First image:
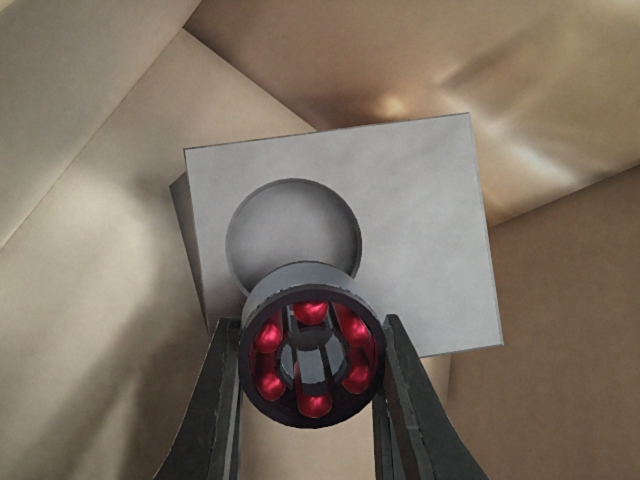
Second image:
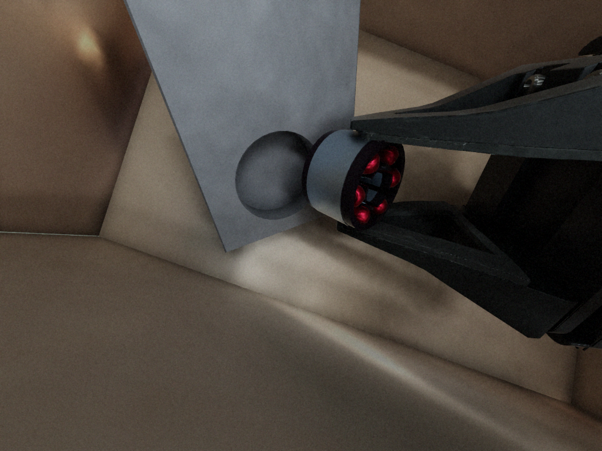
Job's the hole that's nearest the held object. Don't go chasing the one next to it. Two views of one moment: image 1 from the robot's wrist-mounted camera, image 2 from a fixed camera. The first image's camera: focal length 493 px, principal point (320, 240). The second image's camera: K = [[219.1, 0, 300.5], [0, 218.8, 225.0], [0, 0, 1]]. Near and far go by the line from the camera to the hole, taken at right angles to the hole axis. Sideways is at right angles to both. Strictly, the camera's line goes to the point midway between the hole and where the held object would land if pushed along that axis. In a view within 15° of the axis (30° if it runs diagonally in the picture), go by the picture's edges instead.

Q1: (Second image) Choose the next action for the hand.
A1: Tilt the held object's rear end 11° down in the image and 10° toward the camera, pivoting on its leading end. Move the held object 15.2 mm down in the image and 14.4 mm toward the camera. Then slide it straight in.
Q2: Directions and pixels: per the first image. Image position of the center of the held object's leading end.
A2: (306, 321)
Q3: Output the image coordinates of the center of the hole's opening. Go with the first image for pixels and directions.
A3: (294, 246)
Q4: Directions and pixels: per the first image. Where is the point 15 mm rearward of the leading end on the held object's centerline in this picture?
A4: (310, 344)
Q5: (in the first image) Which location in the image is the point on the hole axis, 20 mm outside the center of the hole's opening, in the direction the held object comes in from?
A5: (294, 246)
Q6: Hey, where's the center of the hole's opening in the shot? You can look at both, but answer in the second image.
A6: (281, 179)
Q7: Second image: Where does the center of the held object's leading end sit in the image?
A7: (331, 172)
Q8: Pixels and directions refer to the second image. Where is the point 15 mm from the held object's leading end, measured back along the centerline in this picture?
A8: (359, 181)
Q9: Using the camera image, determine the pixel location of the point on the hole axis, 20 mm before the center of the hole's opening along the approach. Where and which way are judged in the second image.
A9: (302, 199)
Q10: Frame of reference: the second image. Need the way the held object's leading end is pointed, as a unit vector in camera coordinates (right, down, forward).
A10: [-0.66, -0.40, 0.64]
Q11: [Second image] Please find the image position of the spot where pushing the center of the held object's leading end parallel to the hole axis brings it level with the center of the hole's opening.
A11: (322, 167)
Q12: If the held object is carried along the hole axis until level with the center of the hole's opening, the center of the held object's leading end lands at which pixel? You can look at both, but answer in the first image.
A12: (305, 317)
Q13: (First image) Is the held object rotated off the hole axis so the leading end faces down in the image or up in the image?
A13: up
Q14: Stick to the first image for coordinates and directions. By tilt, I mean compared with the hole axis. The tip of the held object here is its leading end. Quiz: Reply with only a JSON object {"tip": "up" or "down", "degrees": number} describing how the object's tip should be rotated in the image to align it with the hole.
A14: {"tip": "down", "degrees": 14}
